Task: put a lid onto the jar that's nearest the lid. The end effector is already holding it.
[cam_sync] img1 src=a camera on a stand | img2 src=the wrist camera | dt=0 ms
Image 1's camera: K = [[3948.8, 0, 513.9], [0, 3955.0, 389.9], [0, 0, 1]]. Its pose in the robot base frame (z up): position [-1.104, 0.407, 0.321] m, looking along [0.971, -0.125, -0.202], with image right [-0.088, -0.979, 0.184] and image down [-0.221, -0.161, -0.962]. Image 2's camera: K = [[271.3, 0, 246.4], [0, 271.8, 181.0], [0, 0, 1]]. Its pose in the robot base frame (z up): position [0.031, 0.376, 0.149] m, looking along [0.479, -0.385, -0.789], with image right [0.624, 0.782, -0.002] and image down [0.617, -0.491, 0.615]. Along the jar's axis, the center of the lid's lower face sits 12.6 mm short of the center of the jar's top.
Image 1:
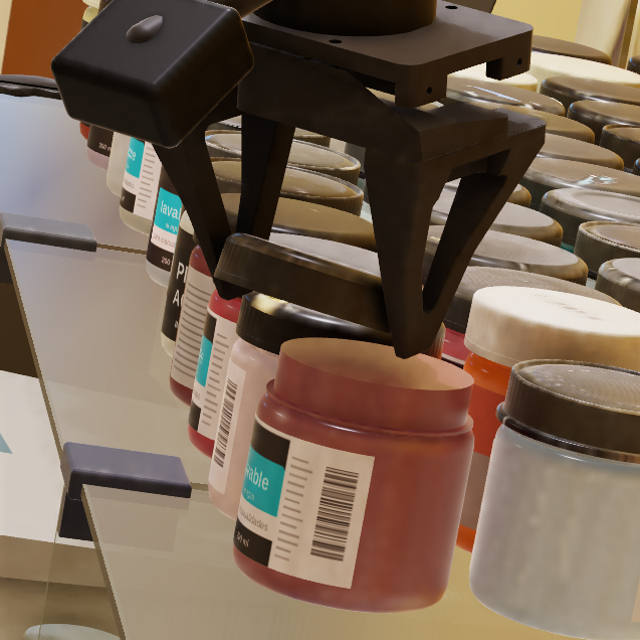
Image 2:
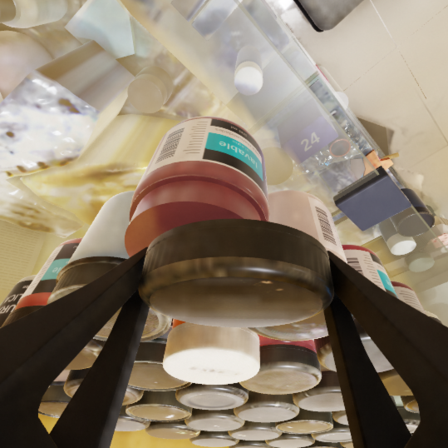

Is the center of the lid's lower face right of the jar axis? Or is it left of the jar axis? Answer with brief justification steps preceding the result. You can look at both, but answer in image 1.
Leading end at [319, 309], jar at [377, 363]
Gap along the axis ≈ 12.6 mm
Pushed straight on, it lands at [312, 348]
Its miss has a component of 66.2 px left
Scale that way ≈ 3.22 px/mm
Offset = 66.2 / 3.22 = 20.6 mm
So: left
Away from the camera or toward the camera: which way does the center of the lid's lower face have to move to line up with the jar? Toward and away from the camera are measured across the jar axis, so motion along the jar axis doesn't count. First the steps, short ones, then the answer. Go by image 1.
Image 1: leading end at [319, 309], jar at [377, 363]
Image 2: leading end at [237, 266], jar at [195, 252]
Let g be the gap along the axis, d the offset away from image 1's camera, and s the offset to the right in image 1
s ≈ -20.6 mm
In image 1 it looks 13.2 mm out along the axis: 0.98 g + 0.2 d = 13.2
In image 2 it looks 17.3 mm across the axis (right is positive): 0.73 d - 0.68 s = 17.3
Solving: g = 12.5 mm, d = 4.5 mm
So: toward
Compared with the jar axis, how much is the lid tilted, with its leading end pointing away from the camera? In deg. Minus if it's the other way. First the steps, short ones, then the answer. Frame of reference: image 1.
Leading end at [319, 309]
10 mm back along its center line: [329, 278]
If it were straight, that would be at [325, 278]
The difference has a component of 1.0 px away from the camera
At about 0.59 px/mm, that's 1.0 / 0.59 = 1.7 mm
Its back end leans asin(1.7 / 10) = 10° that way, so its leading end points toward the camera
So: -10
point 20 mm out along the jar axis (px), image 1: [388, 301]
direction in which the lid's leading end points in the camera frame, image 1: [-0.30, 0.95, 0.03]
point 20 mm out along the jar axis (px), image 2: [187, 294]
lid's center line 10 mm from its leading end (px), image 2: [237, 292]
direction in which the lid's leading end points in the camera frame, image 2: [0.01, -0.77, 0.64]
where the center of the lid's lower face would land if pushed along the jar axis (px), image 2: [238, 240]
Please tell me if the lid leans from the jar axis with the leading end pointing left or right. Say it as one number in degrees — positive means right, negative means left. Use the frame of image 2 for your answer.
-1
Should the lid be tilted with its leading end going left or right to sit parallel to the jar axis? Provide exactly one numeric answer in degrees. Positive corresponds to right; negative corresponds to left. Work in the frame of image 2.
1
